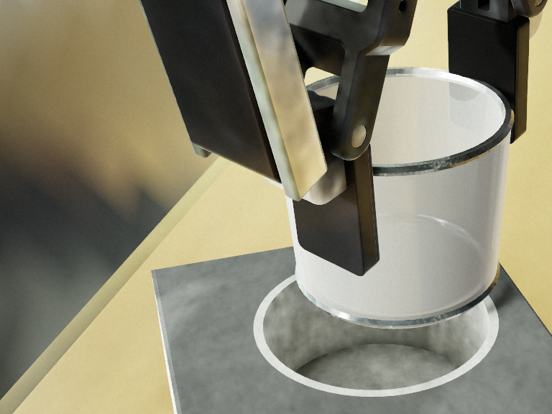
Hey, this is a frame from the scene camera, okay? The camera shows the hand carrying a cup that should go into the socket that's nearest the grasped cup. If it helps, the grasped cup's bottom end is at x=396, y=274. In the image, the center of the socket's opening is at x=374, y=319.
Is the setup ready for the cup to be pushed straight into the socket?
No. Shift the cup 6.6 mm left and 20.4 mm to the near side. Then slide it straight in.
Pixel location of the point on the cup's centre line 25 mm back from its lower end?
x=394, y=198
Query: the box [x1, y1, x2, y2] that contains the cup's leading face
[300, 225, 494, 332]
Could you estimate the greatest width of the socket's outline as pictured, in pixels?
226 px
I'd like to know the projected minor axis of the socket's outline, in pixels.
130 px
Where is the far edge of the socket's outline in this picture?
x=373, y=259
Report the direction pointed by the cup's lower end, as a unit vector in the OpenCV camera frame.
[0.08, 0.87, 0.49]
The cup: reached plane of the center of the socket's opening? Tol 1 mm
Yes
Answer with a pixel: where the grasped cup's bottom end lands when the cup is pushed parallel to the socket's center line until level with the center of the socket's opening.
x=396, y=277
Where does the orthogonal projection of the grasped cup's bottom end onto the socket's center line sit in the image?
x=374, y=316
